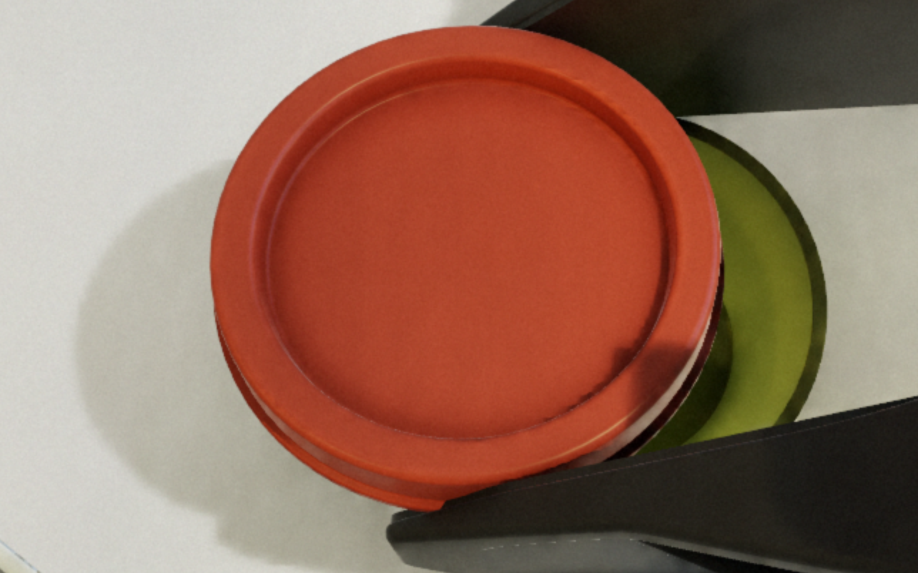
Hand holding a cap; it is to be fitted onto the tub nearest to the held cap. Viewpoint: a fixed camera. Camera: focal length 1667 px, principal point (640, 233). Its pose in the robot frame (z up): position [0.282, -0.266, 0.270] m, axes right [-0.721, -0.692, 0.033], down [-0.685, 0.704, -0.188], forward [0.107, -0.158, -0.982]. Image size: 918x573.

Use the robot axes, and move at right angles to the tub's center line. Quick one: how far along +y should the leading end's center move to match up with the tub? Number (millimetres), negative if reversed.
-12

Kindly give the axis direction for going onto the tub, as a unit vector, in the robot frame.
[0.00, 0.00, -1.00]
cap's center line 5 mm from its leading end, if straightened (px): (468, 263)
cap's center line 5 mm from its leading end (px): (468, 252)

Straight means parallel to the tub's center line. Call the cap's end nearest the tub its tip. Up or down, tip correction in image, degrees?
Up 15°

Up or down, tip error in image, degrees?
Down 15°
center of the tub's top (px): (623, 306)

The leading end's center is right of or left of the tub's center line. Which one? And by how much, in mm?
18 mm left

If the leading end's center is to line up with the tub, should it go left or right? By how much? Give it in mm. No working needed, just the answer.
18 mm right

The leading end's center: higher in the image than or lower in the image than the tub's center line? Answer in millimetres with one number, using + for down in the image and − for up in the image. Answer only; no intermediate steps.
-1

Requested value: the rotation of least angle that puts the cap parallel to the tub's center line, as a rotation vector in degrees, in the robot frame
[-11, -10, 0]
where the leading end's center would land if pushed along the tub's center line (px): (483, 301)

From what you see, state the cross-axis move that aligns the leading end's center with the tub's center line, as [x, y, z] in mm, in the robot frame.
[-13.6, -12.1, 0.0]
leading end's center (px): (471, 270)
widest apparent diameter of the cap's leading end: 509 px
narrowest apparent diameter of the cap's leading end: 456 px
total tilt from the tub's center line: 15 degrees
